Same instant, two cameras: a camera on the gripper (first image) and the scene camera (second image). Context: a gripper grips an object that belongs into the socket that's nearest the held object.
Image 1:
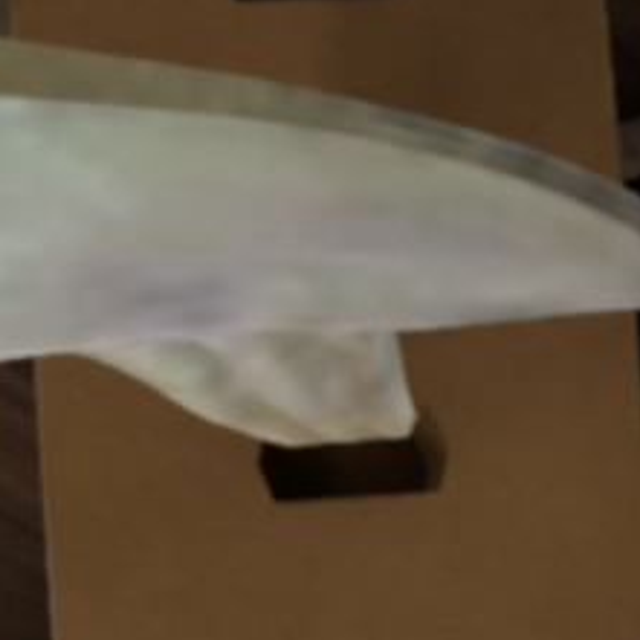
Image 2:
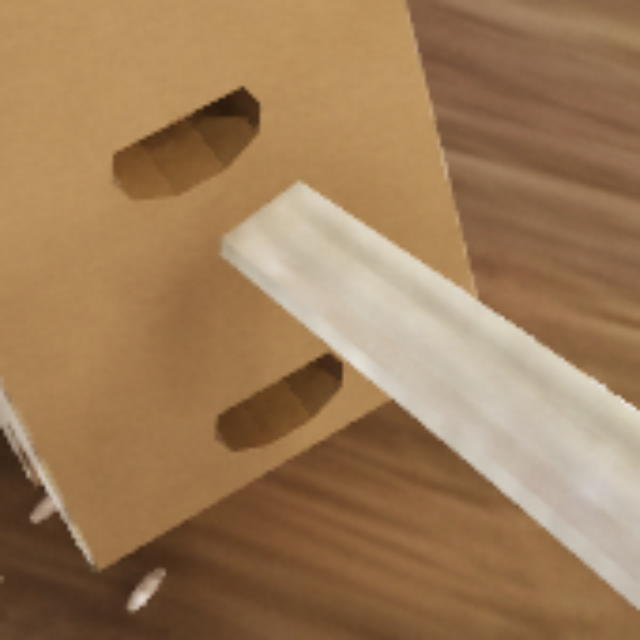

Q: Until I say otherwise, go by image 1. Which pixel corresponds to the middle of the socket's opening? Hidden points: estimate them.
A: (352, 440)

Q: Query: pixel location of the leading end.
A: (349, 419)

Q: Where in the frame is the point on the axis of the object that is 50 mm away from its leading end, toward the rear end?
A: (289, 377)

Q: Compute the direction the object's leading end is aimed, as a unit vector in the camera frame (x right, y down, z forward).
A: [0.03, 0.04, 1.00]

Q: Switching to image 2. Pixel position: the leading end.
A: (265, 222)

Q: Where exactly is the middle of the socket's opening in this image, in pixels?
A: (190, 151)

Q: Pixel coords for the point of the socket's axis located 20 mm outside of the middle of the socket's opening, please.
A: (289, 288)

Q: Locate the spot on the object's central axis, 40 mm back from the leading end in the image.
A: (562, 444)

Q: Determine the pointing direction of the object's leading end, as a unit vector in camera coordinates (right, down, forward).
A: [-0.70, -0.38, 0.61]

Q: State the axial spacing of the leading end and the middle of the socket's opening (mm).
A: 12 mm

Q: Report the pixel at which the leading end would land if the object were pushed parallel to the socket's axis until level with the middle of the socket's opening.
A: (205, 141)

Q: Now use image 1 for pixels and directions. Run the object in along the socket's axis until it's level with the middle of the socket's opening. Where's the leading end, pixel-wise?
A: (331, 446)

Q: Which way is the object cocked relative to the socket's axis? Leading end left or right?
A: Right

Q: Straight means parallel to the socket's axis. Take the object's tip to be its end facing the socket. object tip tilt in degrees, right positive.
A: 10

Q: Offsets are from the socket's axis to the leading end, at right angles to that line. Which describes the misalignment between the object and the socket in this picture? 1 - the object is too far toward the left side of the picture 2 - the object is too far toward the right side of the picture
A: 1

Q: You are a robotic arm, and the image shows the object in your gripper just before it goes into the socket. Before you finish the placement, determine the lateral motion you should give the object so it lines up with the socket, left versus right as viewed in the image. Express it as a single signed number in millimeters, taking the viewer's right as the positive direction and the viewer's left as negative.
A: +2 mm

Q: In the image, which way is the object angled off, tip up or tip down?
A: Tip up

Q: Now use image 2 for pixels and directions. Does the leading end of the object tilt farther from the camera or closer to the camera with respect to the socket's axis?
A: Farther

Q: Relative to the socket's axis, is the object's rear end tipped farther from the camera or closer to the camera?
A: Closer
